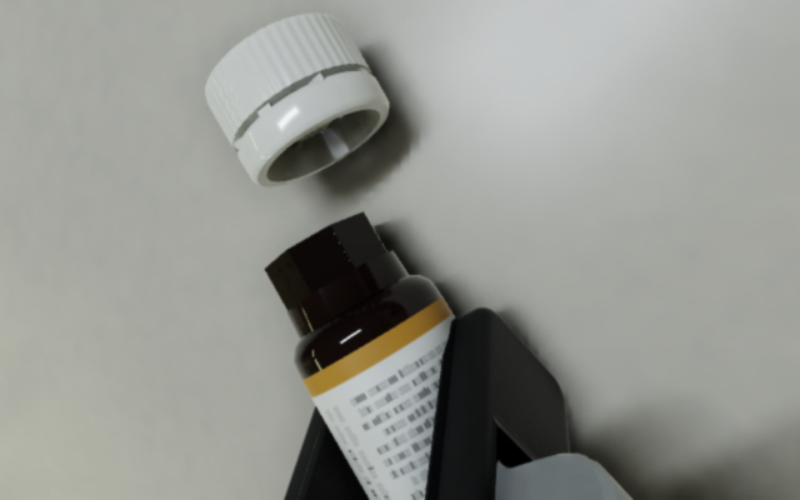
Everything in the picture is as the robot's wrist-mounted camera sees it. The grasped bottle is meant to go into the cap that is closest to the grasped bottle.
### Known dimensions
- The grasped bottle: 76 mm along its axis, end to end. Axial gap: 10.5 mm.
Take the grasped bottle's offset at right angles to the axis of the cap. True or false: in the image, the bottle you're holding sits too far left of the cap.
True
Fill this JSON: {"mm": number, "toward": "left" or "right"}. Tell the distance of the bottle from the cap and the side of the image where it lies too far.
{"mm": 7.9, "toward": "left"}
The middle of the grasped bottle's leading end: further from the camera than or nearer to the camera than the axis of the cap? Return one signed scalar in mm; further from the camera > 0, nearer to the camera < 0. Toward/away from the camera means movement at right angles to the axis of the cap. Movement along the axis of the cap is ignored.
5.6
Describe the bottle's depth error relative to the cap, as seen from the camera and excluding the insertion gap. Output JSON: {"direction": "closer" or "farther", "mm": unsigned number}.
{"direction": "farther", "mm": 5.6}
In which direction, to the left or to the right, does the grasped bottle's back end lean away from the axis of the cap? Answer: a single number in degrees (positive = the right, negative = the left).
0
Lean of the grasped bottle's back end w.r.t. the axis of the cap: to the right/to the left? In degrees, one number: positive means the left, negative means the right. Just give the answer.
0
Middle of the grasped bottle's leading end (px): (317, 241)
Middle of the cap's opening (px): (324, 147)
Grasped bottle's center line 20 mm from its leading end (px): (384, 357)
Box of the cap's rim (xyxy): [266, 109, 379, 181]
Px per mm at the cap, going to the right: 6.9
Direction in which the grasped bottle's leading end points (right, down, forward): [-0.51, -0.86, 0.07]
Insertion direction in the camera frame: [-0.51, -0.86, 0.08]
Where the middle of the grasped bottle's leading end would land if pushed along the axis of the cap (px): (283, 182)
